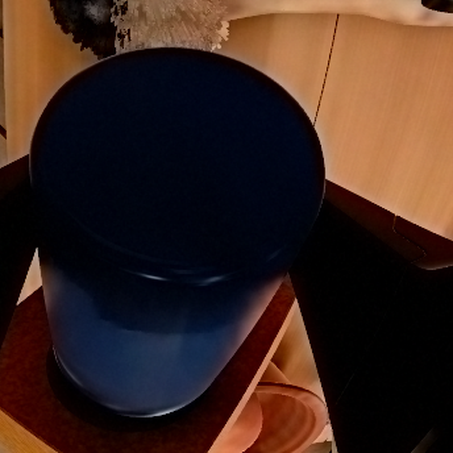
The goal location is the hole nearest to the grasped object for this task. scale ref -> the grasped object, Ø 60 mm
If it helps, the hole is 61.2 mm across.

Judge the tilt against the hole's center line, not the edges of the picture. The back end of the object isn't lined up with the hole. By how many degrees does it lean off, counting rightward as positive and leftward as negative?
+2.2°

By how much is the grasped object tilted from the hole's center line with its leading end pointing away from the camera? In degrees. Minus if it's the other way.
+20.1

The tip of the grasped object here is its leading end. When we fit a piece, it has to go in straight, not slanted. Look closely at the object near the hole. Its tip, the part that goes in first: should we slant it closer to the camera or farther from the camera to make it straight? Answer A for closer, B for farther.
A
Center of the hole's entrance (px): (130, 360)
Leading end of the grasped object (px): (140, 334)
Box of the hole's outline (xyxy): [46, 300, 213, 432]
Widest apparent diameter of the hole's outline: 167 px
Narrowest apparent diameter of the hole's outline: 131 px
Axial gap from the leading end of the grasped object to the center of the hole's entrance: 17 mm
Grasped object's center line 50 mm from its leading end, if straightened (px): (149, 226)
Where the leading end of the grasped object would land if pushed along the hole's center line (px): (138, 360)
